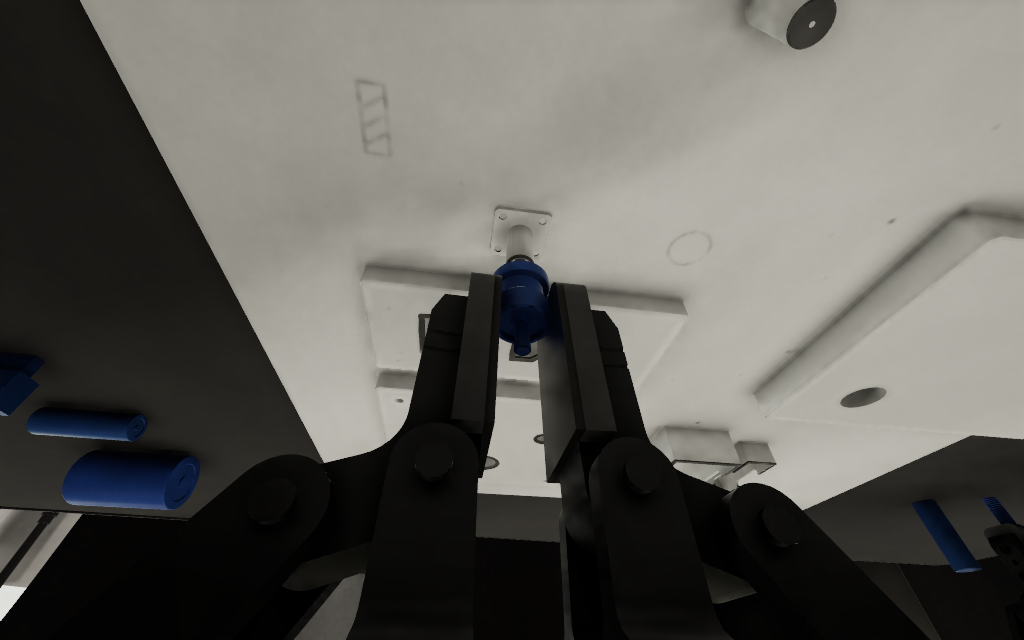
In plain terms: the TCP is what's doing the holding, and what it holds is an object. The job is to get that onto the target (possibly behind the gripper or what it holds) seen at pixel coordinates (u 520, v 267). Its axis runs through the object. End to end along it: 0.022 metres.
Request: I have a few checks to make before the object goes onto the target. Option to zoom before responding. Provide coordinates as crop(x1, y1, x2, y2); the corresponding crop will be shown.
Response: crop(410, 180, 610, 380)
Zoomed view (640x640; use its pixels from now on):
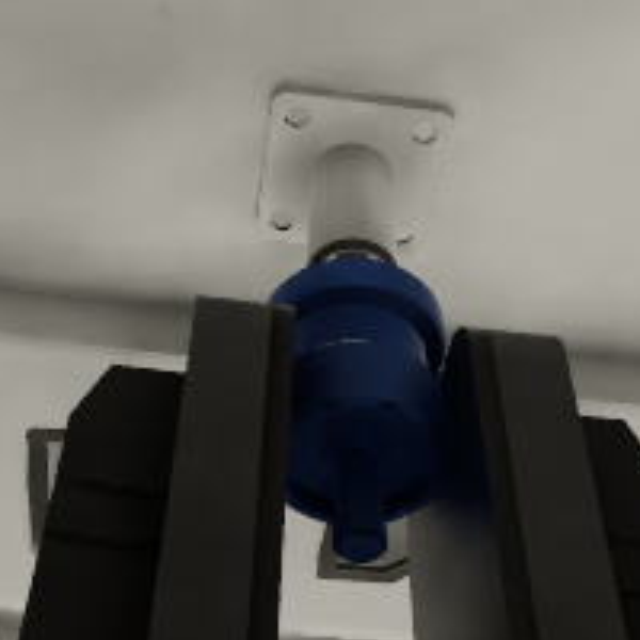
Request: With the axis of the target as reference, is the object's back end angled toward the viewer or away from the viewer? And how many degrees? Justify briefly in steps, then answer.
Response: If it were straight, the object would be seen about 42° from end-on
It's seen about 41° from end-on
Its back end leans 42 - 41 = 1° toward the viewer, so its leading end points away from the viewer
Answer: 1 degree toward
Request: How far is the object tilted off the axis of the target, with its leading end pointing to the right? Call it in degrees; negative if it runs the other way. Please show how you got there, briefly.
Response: Leading end at (352, 326)
20 mm back along its center line: (355, 521)
If it were straight, that would be at (354, 525)
The difference has a component of 1.3 px to the right
At about 14.78 px/mm, that's 1.3 / 14.78 = 0.1 mm
Its back end leans asin(0.1 / 20) = 0° that way
Answer: 0
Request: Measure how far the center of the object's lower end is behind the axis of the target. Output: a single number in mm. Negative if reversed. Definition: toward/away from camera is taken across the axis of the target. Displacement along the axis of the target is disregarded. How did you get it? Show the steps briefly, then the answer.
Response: Leading end at (352, 326), target at (352, 278)
Gap along the axis ≈ 14.5 mm
Pushed straight on, it lands at (350, 214)
Its miss has a component of 64.7 px toward the viewer
Scale that way ≈ 8.95 px/mm
Offset = 64.7 / 8.95 = 7.2 mm
Answer: -7.2
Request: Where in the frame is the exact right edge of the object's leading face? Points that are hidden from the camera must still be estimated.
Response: (444, 325)
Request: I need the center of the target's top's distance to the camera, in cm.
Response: 11.4 cm
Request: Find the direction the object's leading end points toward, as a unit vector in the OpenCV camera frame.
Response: [0.00, -0.72, 0.69]
